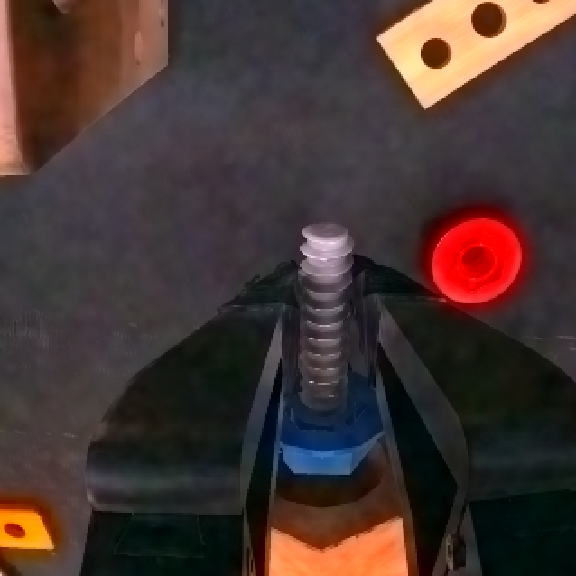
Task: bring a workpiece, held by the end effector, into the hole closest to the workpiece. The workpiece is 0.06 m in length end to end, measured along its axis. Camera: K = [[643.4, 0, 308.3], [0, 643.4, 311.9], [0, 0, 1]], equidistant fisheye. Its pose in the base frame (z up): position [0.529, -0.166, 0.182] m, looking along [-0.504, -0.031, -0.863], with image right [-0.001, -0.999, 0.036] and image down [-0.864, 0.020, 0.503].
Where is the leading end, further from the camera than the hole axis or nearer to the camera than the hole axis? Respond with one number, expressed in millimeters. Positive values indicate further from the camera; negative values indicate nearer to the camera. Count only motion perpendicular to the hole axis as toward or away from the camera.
-3.0

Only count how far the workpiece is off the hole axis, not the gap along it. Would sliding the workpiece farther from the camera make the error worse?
No

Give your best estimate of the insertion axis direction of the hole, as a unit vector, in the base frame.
[-1.00, 0.00, 0.00]

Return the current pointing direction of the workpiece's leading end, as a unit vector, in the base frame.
[-1.00, 0.01, -0.01]

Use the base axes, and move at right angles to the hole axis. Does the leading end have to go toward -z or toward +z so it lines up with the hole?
-z

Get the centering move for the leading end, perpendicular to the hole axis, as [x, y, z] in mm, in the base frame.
[0.0, -0.2, -3.0]

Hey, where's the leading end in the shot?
(322, 443)

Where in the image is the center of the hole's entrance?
(322, 460)

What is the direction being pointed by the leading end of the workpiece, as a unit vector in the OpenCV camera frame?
[-0.01, 0.86, 0.51]

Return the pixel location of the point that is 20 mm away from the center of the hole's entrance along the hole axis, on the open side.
(323, 403)

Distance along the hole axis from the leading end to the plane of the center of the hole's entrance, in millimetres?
9.1 mm

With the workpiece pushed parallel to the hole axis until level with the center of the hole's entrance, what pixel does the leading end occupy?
(321, 468)

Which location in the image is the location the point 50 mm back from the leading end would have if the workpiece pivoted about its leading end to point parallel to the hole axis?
(324, 271)
